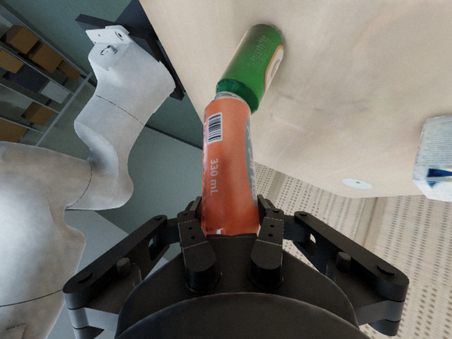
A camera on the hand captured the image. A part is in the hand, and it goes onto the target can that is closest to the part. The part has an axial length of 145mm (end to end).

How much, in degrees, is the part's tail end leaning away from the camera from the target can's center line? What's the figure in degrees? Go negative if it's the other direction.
-13
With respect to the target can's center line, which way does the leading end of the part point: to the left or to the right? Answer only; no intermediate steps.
Left
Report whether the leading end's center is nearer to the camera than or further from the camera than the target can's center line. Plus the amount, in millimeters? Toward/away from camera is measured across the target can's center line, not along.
Hard to tell from this view: probably between 24.0 mm nearer and 14.0 mm nearer. A closer look or another angle would help.
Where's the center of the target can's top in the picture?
x=231, y=109
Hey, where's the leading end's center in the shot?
x=226, y=110
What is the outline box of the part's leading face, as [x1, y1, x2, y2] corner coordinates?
[207, 95, 246, 122]
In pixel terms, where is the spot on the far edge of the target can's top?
x=227, y=117
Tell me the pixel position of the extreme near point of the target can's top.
x=238, y=97
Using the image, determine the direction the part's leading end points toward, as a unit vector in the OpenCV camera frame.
[-0.02, -0.96, 0.27]
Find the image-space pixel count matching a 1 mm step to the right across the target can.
0.7
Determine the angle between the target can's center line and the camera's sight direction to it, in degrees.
58°
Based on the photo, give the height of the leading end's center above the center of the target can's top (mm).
14.8 mm
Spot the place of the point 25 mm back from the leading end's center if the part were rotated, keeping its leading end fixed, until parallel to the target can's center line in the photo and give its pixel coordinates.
x=218, y=127
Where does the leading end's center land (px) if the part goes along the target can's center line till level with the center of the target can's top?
x=231, y=101
